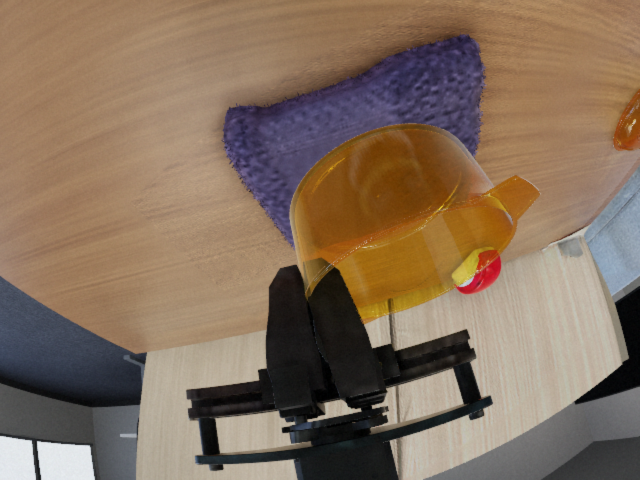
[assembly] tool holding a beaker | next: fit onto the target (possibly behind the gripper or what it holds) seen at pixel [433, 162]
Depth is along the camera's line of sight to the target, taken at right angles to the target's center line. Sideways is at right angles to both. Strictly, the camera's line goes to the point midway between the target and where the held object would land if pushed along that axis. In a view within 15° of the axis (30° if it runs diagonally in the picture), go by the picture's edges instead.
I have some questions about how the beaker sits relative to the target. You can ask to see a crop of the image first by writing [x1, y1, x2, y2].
[180, 10, 500, 330]
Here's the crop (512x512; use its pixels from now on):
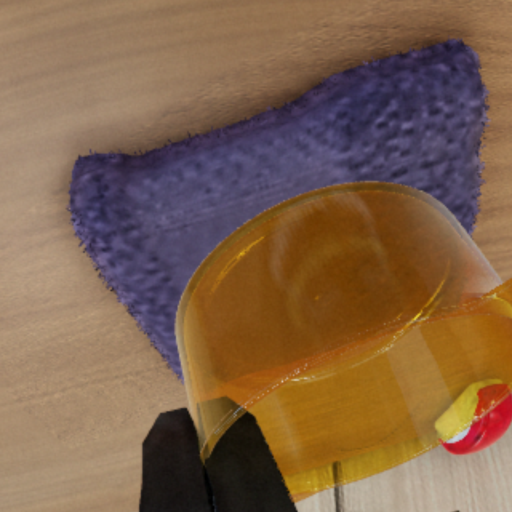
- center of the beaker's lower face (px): (323, 297)
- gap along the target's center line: 7 mm
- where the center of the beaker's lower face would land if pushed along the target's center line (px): (314, 277)
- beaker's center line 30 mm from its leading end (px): (366, 394)
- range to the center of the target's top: 14.7 cm
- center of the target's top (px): (405, 243)

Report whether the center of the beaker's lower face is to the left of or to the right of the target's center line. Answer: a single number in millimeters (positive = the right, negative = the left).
-27

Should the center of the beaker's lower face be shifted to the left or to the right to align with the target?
right

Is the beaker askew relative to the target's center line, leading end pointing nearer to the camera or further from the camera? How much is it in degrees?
nearer, 0.9°

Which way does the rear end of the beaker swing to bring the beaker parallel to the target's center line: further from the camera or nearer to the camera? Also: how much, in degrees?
nearer, 0.9°
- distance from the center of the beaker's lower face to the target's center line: 28 mm
